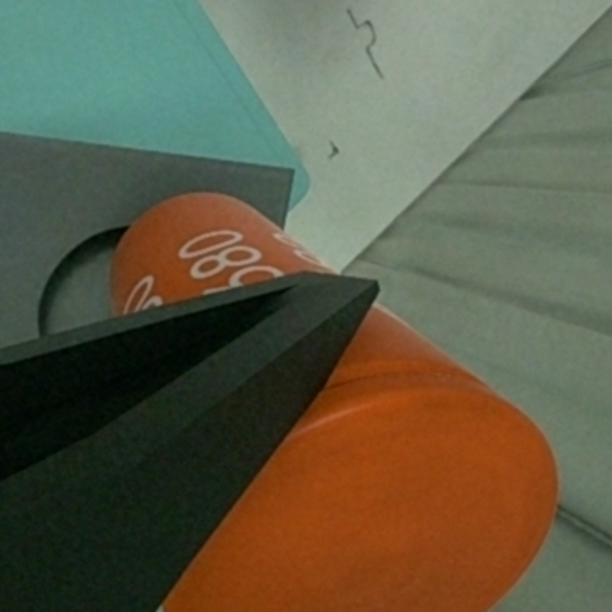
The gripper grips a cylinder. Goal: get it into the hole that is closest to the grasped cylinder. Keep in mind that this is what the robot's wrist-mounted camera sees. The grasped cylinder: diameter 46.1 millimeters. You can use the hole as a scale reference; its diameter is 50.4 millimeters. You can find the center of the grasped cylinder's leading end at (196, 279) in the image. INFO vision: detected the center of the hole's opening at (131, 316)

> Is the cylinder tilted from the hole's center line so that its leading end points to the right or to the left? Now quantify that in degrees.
Right, 11 degrees
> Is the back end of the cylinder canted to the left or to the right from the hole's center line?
Left
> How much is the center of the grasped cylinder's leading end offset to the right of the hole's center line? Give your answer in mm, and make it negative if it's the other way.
15
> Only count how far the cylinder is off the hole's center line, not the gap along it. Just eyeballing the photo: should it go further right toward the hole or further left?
It should go further left.
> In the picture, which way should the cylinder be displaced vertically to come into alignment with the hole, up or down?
Down
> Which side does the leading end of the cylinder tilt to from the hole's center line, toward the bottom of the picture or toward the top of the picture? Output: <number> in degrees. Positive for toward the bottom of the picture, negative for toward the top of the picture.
-7
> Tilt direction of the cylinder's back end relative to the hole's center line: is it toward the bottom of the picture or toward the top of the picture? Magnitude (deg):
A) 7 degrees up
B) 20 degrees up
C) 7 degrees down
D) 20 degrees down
C
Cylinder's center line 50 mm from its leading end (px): (267, 398)
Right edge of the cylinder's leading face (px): (279, 276)
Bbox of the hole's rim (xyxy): [39, 227, 213, 398]
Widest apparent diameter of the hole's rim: 184 px
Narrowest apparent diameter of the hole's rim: 162 px
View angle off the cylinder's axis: 27 degrees
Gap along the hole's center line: 10 mm
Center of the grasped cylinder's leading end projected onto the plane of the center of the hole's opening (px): (181, 269)
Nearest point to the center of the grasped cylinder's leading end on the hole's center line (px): (143, 330)
